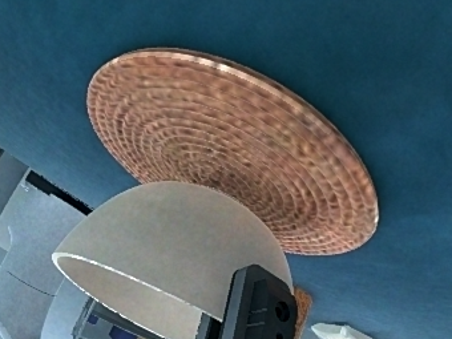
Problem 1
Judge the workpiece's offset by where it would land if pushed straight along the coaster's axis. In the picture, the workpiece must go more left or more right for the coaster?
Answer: More left

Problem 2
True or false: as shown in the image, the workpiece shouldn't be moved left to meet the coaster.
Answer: False

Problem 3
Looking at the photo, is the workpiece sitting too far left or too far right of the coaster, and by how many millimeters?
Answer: Too far right, 6.7 mm

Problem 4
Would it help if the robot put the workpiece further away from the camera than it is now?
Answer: No

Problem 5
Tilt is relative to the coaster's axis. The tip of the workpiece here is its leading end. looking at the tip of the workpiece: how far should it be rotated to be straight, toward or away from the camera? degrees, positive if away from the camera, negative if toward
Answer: -12°
